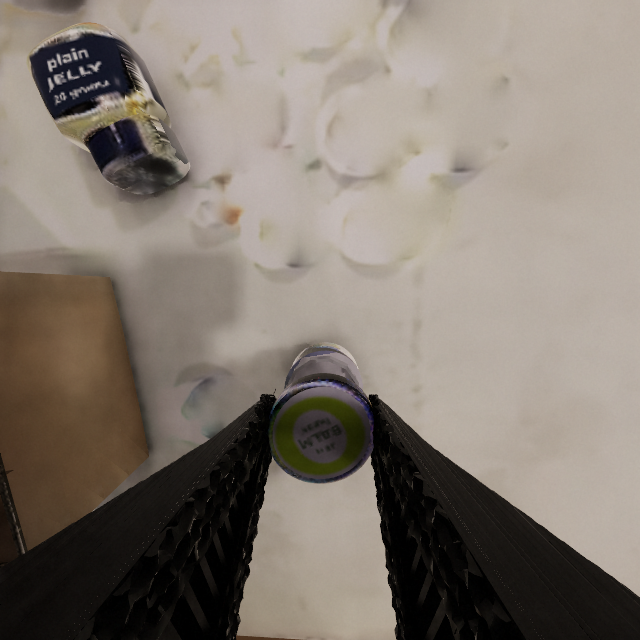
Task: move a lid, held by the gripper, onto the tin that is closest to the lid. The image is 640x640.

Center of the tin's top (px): (322,394)
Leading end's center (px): (321,423)
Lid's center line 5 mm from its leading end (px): (320,431)
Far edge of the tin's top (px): (321,428)
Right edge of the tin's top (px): (360,396)
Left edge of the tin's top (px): (285,392)
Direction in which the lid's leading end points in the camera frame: [0.03, -0.12, 0.99]
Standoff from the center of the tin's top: 19.7 mm
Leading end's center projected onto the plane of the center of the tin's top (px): (322,399)
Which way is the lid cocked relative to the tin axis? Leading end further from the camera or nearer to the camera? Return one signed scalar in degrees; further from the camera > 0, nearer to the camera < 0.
1
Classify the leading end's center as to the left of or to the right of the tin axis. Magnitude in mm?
0.1 mm left
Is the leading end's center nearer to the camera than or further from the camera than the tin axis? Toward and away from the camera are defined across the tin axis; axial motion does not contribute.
Further
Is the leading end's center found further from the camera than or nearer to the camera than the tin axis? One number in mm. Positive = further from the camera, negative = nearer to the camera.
2.5
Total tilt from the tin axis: 1°
